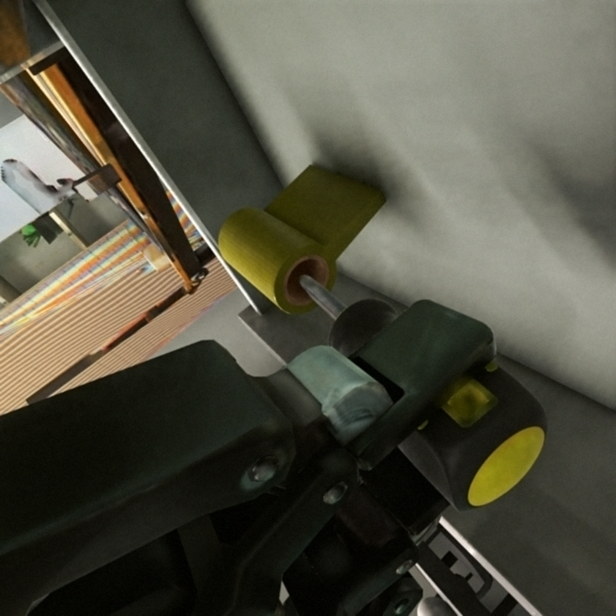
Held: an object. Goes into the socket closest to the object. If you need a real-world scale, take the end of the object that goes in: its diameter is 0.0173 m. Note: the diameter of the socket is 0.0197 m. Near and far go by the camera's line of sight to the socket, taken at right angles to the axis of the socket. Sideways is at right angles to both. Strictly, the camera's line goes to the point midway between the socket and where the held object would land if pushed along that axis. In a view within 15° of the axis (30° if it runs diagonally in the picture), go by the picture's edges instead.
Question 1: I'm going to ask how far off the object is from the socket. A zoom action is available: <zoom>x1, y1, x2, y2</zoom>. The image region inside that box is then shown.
<zoom>230, 160, 460, 390</zoom>
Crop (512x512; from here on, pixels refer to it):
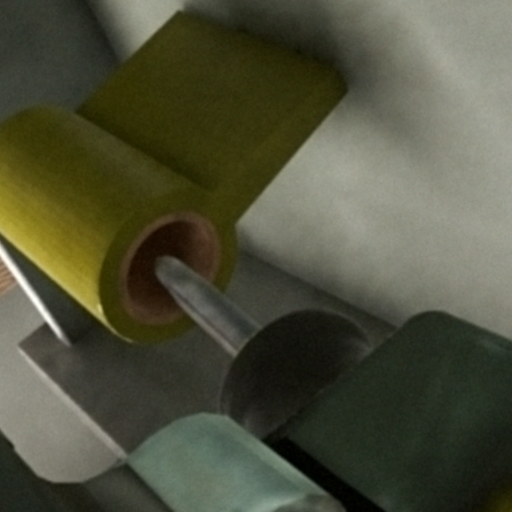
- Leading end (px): (157, 260)
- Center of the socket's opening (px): (171, 269)
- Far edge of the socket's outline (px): (200, 290)
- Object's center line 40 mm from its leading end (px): (280, 375)
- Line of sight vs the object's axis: 37 degrees
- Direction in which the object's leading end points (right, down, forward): [-0.45, -0.46, 0.76]
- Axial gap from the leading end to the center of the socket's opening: 0.0084 m
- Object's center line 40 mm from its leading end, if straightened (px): (307, 368)
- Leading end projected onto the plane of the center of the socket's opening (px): (132, 242)
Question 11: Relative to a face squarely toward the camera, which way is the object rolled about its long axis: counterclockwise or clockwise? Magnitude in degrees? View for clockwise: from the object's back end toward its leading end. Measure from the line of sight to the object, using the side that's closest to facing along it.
Clockwise, 4 degrees
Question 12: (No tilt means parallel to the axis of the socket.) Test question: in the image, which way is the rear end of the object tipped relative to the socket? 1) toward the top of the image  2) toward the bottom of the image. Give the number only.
2
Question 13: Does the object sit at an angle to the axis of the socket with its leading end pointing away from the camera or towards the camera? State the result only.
Away
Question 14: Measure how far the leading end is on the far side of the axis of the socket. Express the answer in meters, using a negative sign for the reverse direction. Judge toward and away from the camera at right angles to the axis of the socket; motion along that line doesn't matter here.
-0.0117
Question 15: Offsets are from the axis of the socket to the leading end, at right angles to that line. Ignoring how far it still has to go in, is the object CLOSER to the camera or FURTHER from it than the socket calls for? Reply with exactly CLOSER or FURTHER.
CLOSER
